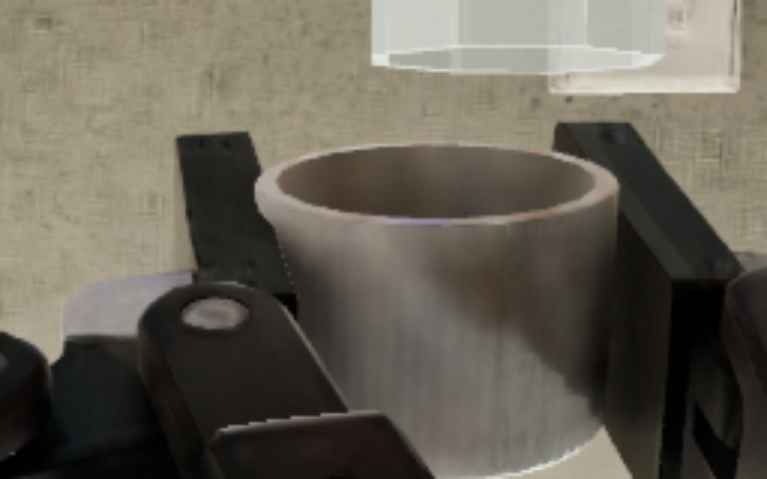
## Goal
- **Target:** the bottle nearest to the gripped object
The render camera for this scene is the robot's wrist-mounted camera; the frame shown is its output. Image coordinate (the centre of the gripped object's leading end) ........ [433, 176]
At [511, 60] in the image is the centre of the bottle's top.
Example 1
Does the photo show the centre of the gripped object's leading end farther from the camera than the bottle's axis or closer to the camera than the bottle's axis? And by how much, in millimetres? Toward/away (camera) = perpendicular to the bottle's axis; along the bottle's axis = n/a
Can't tell exactly from this view: somewhere between 8.0 mm closer and 4.0 mm farther. I'd look again from closer, or from another side.

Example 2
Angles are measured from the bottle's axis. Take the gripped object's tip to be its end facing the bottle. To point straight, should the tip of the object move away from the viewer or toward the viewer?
away

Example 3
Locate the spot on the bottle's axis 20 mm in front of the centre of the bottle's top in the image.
[508, 281]

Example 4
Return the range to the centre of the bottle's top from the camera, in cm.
15.7 cm

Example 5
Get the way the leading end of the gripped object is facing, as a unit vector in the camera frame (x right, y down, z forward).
[-0.03, -0.97, -0.23]

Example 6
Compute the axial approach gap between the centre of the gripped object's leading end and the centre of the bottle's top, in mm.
10.6 mm

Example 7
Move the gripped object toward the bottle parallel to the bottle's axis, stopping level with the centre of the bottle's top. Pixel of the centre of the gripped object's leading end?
[435, 58]

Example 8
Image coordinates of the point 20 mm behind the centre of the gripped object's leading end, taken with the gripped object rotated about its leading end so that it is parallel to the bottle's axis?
[430, 399]

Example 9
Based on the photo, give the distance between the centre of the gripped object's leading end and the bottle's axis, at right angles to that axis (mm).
6.9 mm
